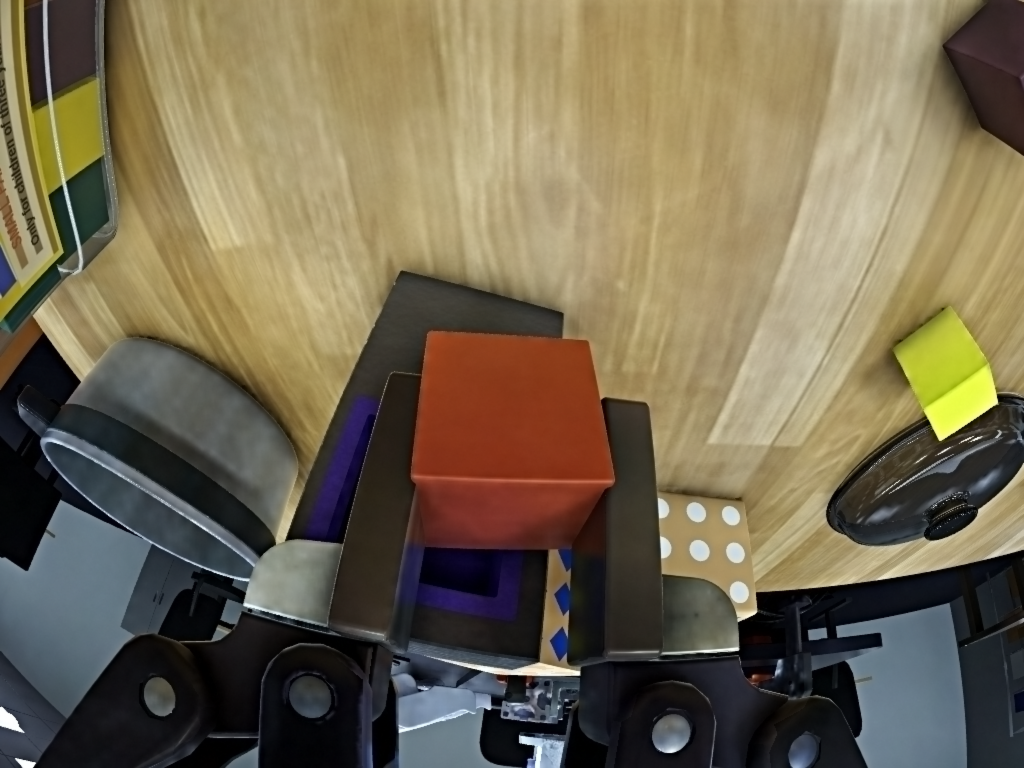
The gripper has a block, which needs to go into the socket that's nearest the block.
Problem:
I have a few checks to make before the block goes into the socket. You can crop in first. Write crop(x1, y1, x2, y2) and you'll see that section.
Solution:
crop(210, 240, 700, 730)
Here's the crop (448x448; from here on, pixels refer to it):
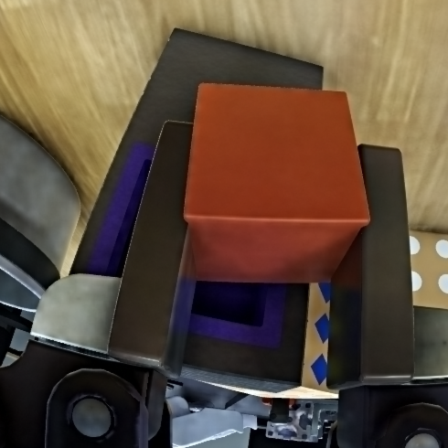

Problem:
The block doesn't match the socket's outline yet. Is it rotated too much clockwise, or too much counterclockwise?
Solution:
It's rotated too much counterclockwise.

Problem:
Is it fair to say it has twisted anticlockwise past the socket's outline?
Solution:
Yes

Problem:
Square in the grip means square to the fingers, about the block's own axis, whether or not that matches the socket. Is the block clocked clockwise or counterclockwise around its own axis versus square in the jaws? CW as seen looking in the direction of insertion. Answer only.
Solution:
Counterclockwise

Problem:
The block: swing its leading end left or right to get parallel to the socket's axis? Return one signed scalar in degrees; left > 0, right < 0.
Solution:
+7.6

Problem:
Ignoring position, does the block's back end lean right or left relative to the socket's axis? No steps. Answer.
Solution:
Left

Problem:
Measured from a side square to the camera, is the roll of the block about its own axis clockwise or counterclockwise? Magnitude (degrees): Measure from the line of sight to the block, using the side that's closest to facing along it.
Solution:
10.2° counterclockwise

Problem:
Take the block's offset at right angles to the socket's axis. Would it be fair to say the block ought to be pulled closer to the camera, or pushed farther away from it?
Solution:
pulled

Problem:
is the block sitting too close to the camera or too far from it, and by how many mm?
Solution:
too far from the camera, 6.9 mm

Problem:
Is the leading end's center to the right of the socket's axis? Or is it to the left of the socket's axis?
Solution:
Right

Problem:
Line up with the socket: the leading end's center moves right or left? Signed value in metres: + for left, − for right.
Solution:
+0.0108
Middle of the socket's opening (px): [197, 238]
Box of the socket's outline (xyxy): [100, 158, 280, 327]
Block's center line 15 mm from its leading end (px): [269, 181]
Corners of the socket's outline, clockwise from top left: [145, 158], [280, 192], [262, 327], [100, 289]
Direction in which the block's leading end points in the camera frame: [-0.11, 0.64, 0.76]
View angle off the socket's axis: 24.8°
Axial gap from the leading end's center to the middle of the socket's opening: 0.0024 m
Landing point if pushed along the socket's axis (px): [259, 228]
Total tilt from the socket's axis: 7.8°
